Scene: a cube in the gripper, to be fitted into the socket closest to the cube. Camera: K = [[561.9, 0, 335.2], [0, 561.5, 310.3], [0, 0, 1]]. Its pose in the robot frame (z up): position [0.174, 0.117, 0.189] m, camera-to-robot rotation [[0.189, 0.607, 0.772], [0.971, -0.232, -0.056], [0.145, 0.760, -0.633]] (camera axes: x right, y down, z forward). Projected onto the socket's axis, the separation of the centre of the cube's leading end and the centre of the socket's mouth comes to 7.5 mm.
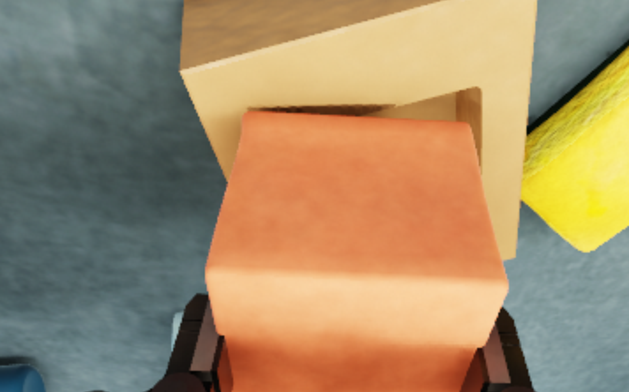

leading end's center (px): (350, 203)
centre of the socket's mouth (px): (383, 200)
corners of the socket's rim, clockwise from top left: (258, 142), (482, 84), (480, 245), (309, 287)
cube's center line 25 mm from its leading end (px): (349, 253)
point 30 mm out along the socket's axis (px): (401, 257)
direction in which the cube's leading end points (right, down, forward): [0.02, -0.76, 0.65]
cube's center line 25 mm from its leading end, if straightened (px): (362, 252)
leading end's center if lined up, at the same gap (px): (387, 213)
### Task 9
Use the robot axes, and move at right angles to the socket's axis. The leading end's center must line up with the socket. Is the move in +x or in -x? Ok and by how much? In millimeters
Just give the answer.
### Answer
8.8 mm +x
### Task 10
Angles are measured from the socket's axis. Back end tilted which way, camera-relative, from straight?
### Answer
Toward the camera.
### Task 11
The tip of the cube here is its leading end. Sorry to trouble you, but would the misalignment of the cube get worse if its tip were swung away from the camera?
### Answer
Yes
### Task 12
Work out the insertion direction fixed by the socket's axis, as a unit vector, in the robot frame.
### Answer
[0.00, 0.00, -1.00]
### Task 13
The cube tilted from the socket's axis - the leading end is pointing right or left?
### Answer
right
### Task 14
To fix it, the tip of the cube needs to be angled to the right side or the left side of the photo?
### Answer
It needs to be angled to the left side.
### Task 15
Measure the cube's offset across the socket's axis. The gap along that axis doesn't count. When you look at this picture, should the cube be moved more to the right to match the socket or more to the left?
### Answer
right
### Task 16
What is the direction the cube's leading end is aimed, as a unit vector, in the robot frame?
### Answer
[0.04, 0.16, -0.99]
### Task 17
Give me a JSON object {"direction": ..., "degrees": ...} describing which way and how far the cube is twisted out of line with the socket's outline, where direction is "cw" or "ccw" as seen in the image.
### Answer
{"direction": "cw", "degrees": 13.4}
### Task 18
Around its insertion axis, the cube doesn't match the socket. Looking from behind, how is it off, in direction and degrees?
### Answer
Clockwise by 13.4°
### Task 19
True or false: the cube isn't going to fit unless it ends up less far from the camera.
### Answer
False
